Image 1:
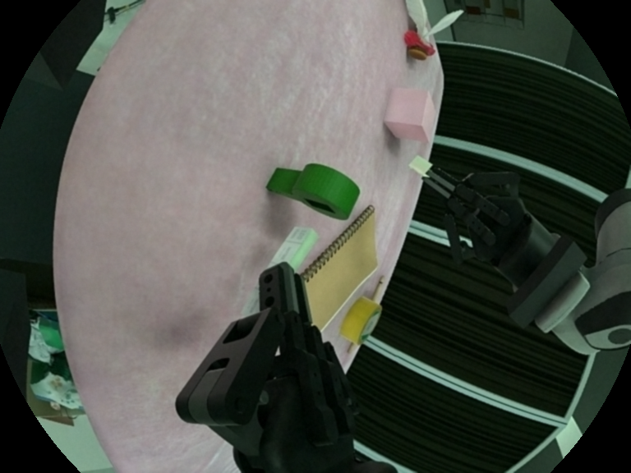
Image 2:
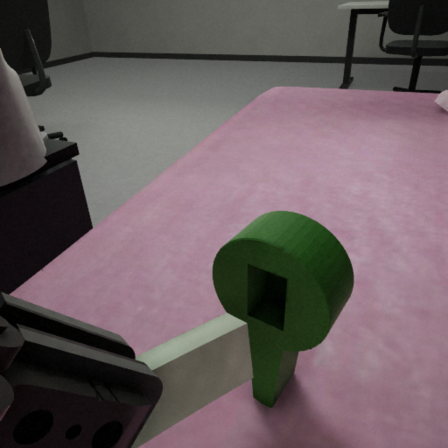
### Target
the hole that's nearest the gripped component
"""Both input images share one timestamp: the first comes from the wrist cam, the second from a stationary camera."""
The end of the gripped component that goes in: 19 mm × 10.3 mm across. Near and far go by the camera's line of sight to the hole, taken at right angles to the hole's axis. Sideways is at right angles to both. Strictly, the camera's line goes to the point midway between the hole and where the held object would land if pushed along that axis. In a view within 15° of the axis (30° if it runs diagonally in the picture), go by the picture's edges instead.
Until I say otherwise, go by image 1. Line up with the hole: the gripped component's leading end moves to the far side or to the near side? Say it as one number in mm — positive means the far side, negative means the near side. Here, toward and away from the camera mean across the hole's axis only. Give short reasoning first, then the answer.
Image 1: leading end at (306, 231), hole at (319, 205)
Image 2: leading end at (239, 344), hole at (265, 298)
Let g be the gap along the axis, d the offset away from image 1's camera, and s the offset to the right in image 1
s ≈ 0.2 mm
In image 1 it looks 21.5 mm out along the axis: 0.97 g + 0.22 d = 21.5
In image 2 it looks 3.3 mm across the axis (right is positive): 0.99 d + 0.16 s = 3.3
Solving: g = 21.4 mm, d = 3.3 mm
So: -3.3
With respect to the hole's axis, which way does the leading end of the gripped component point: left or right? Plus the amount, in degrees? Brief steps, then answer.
Leading end at (306, 231)
50 mm back along its center line: (270, 288)
If it were straight, that would be at (277, 291)
The difference has a component of 6.7 px left
At about 1.4 px/mm, that's 6.7 / 1.4 = 4.8 mm
Its tail end leans asin(4.8 / 50) = 6° that way, so its leading end points right
So: right, 6 degrees
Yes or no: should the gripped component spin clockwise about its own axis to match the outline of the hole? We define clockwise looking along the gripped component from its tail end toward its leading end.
yes
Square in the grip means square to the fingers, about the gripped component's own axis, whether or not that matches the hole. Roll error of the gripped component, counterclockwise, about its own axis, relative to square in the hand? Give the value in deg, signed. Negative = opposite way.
6
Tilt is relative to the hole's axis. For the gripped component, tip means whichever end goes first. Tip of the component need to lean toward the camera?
Yes
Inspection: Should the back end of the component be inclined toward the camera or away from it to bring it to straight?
The back end should be inclined 17° away from the camera.
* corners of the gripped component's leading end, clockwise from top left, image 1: (294, 226), (312, 228), (319, 236), (301, 234)
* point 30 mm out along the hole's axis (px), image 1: (301, 241)
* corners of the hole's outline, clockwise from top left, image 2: (247, 263), (287, 278), (283, 331), (247, 314)
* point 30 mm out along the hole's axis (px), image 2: (216, 355)
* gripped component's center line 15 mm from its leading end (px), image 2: (200, 367)
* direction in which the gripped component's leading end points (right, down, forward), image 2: [0.78, -0.26, 0.57]
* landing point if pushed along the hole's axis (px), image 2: (272, 304)
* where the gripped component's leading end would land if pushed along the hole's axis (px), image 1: (319, 206)
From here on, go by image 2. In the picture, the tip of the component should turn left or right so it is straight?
left
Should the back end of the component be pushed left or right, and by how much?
Right, 17°
